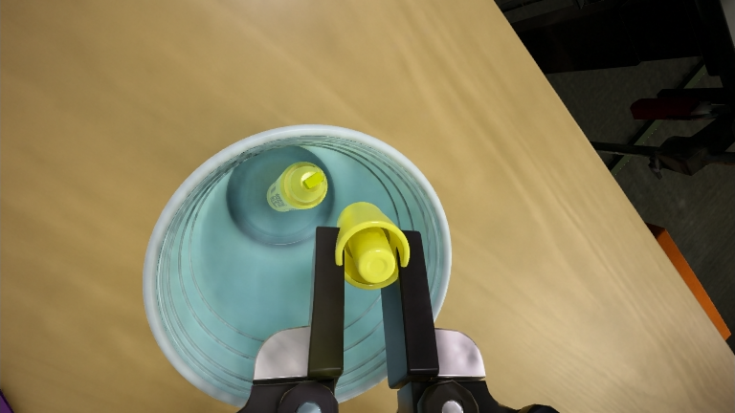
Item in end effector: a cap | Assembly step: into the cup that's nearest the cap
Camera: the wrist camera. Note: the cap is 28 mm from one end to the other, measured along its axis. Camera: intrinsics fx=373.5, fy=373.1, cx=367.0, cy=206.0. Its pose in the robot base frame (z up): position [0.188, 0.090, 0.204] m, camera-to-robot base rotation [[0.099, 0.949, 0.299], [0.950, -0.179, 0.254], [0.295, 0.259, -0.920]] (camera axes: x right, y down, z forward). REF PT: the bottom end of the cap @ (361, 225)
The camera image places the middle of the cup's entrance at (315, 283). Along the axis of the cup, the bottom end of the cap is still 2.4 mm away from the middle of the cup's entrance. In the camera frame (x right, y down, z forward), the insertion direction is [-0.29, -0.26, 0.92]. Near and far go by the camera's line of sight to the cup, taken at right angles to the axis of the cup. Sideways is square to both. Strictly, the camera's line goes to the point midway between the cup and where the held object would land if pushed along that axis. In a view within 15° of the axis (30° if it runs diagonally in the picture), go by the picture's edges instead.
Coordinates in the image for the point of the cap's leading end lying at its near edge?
(350, 204)

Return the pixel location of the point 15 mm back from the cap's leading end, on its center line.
(368, 244)

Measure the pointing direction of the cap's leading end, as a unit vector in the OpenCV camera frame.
[-0.15, -0.30, 0.94]

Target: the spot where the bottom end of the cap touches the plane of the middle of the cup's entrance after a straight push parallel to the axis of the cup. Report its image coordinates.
(358, 222)

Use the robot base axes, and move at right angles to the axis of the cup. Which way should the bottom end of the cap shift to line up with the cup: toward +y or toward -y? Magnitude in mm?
16.1 mm -y

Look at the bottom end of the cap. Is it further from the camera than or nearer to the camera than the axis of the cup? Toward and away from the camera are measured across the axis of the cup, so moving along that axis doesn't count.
nearer

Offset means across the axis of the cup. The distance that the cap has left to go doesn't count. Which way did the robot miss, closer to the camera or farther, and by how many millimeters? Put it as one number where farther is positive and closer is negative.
-10.3 mm

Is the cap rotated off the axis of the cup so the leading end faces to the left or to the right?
right

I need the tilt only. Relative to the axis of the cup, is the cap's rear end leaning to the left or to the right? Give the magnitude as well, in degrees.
9° left

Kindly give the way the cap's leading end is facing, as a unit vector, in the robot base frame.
[-0.01, 0.15, -0.99]

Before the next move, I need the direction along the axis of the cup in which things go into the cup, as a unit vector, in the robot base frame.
[0.00, 0.00, -1.00]

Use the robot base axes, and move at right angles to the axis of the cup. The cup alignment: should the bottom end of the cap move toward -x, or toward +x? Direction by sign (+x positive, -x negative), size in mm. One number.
17.1

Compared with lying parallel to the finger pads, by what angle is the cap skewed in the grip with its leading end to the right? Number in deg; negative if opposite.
0

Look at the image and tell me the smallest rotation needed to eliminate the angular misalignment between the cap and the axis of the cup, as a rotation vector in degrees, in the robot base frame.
[-9, -1, 0]

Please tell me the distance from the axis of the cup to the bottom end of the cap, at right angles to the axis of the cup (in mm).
23.4
